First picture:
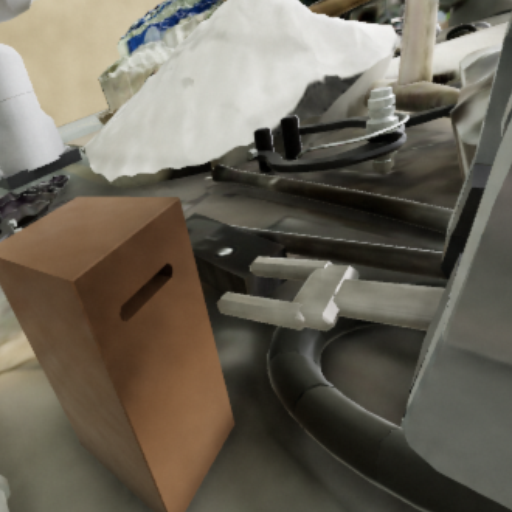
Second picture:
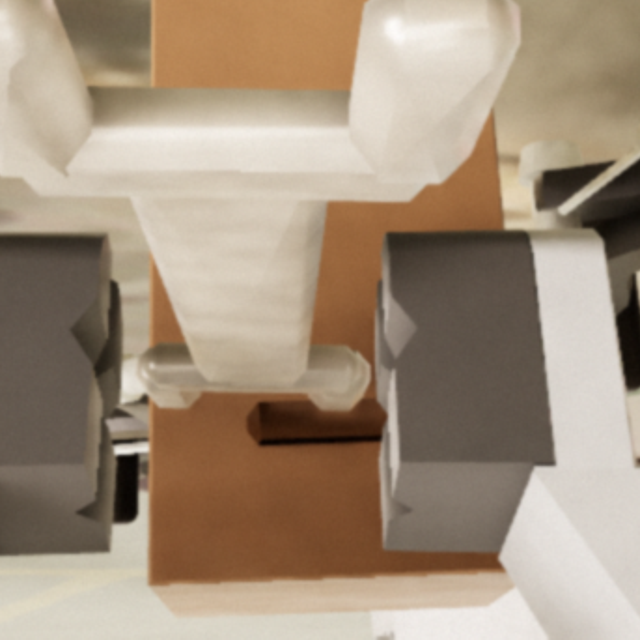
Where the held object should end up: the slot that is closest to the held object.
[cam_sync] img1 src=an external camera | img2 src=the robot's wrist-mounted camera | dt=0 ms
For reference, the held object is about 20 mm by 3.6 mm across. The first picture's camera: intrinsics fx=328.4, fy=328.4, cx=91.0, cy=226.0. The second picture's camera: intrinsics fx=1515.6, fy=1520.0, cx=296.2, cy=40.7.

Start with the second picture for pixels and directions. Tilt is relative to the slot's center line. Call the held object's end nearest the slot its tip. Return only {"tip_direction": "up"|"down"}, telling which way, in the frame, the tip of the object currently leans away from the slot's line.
{"tip_direction": "up"}
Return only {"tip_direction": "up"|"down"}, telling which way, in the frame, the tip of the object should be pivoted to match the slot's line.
{"tip_direction": "down"}
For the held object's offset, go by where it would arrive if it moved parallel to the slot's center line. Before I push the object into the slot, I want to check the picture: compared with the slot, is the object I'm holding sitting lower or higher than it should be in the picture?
lower
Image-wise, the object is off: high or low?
Low
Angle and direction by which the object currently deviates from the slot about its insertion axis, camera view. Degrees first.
3° clockwise
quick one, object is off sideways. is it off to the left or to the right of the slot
to the left
